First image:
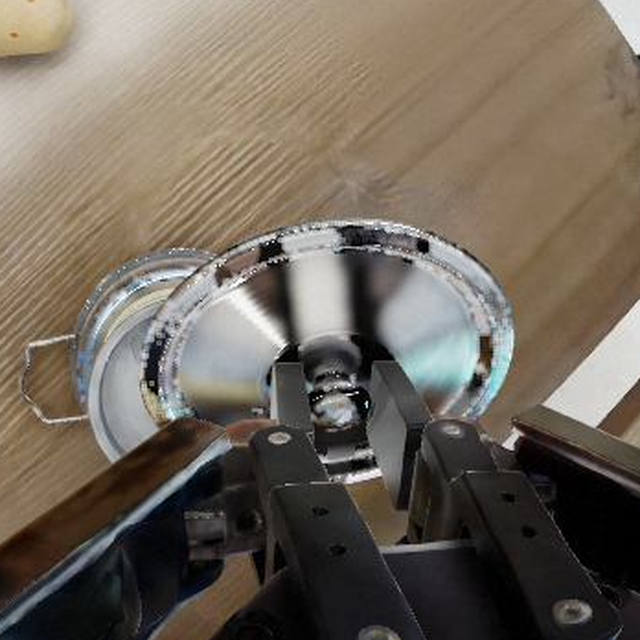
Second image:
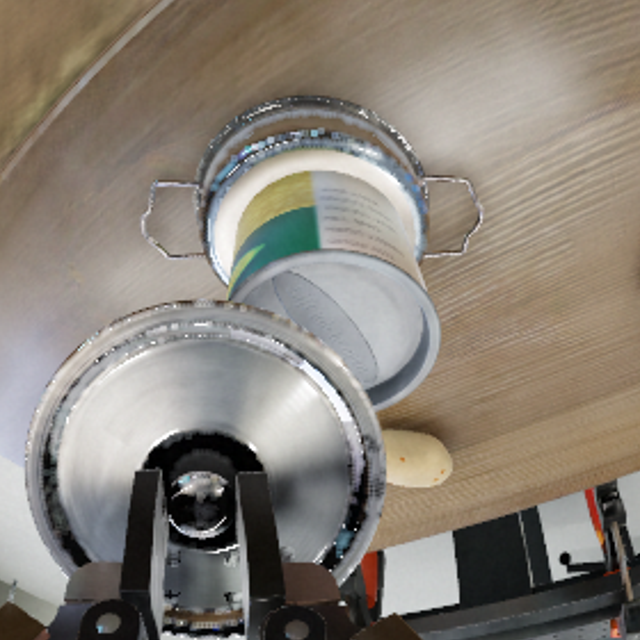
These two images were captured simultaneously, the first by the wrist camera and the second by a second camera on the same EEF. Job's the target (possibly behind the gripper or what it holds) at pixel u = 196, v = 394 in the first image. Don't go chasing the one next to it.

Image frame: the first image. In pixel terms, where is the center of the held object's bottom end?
(329, 371)

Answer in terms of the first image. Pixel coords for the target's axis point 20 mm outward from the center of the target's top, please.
(202, 409)

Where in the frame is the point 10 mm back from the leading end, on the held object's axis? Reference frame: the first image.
(334, 400)

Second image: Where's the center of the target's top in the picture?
(325, 352)

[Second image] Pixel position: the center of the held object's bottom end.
(203, 487)

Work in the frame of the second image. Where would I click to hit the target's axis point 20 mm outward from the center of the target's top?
(327, 403)

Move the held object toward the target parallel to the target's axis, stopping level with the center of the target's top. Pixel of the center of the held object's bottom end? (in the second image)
(219, 377)

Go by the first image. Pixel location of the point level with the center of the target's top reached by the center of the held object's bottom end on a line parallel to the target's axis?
(293, 348)

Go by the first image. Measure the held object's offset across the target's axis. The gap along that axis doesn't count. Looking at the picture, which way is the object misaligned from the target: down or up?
Up

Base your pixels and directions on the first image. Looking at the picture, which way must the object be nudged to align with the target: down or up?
Down

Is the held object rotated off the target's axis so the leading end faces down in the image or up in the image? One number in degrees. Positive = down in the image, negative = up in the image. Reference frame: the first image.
-36

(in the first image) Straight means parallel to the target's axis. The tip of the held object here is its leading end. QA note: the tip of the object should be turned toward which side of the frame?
Left

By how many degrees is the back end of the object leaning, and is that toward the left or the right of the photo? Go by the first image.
4°, toward the left.
